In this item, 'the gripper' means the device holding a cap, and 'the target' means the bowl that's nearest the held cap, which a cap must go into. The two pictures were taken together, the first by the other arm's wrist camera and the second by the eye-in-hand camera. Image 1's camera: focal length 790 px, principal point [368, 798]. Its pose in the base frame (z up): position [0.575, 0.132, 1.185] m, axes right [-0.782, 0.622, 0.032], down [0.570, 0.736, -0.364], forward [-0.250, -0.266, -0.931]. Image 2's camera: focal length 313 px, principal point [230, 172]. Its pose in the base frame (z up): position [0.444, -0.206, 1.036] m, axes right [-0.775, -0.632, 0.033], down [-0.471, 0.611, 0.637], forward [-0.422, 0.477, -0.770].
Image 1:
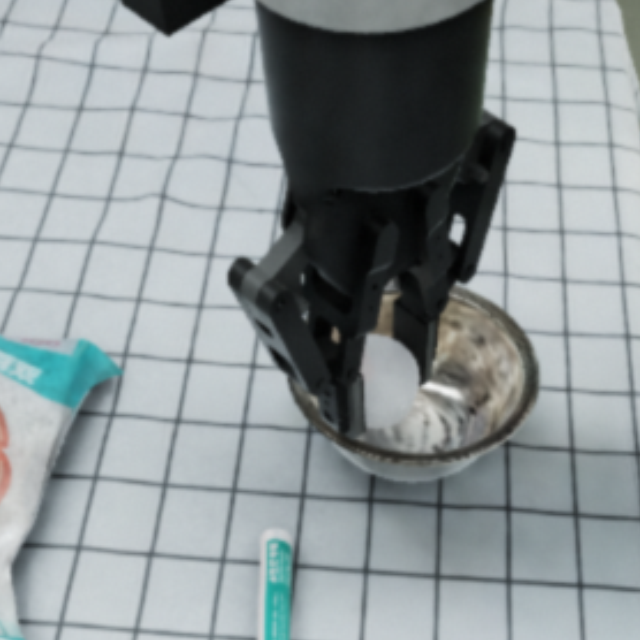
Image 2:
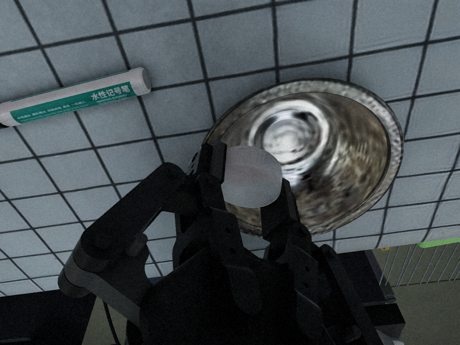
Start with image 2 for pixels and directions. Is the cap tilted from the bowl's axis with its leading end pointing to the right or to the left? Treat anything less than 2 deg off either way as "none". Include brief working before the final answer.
Leading end at [248, 169]
10 mm back along its center line: [245, 182]
If it were straight, that would be at [249, 180]
The difference has a component of 4.3 px to the left
At about 1.71 px/mm, that's 4.3 / 1.71 = 2.5 mm
Its back end leans asin(2.5 / 10) = 14° that way, so its leading end points to the right
So: Right

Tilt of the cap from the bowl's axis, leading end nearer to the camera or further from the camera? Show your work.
Leading end at [248, 169]
10 mm back along its center line: [245, 182]
If it were straight, that would be at [249, 180]
The difference has a component of 1.5 px further from the camera
At about 1.29 px/mm, that's 1.5 / 1.29 = 1.2 mm
Its back end leans asin(1.2 / 10) = 7° that way, so its leading end points nearer to the camera
So: Nearer

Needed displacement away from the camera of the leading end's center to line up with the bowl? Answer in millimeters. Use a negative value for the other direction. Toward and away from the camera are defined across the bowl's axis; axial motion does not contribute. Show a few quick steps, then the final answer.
Image 2: leading end at [248, 169], bowl at [296, 176]
Image 1: leading end at [373, 391], bowl at [414, 367]
Let g be the gap along the axis, d the offset away from image 2's camera, and s the offset to the right in image 2
s ≈ -28.3 mm
In image 2 it looks -12.3 mm out along the axis: 0.67 g + 0.73 d + 0.07 s = -12.3
In image 1 it looks -19.2 mm across the axis (right is positive): 0.99 d - 0.13 s = -19.2
Solving: g = 9.8 mm, d = -23.1 mm
So: +23.1
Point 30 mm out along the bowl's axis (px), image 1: [419, 314]
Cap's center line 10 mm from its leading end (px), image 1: [377, 378]
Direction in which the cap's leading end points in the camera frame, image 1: [-0.15, 0.12, 0.98]
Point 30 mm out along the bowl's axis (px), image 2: [305, 209]
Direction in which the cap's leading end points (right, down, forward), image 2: [0.18, -0.75, 0.64]
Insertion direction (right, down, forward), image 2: [-0.03, -0.64, 0.77]
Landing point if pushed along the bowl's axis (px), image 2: [246, 159]
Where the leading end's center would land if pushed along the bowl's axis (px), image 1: [373, 407]

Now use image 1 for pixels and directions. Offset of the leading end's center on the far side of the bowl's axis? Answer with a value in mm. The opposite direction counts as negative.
-30.6

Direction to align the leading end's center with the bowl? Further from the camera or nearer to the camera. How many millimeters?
30.6 mm further

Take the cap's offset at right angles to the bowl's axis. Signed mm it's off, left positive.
20.0 mm
